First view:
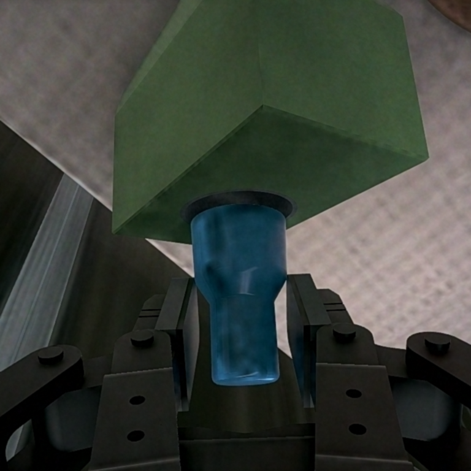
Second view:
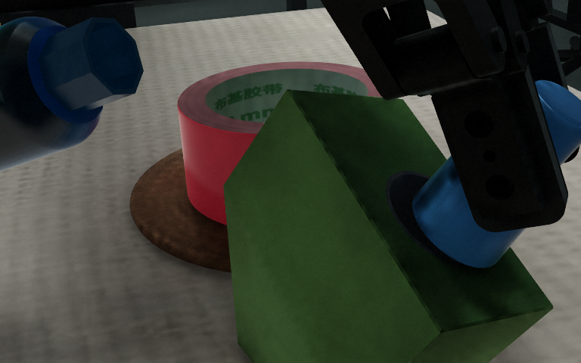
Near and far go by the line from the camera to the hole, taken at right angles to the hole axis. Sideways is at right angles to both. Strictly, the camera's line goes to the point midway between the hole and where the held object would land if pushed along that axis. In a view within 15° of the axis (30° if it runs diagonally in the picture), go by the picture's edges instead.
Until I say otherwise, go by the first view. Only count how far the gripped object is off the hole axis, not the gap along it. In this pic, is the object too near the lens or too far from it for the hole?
Too far
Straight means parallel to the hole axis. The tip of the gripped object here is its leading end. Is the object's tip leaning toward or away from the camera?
It's leaning away from the camera.
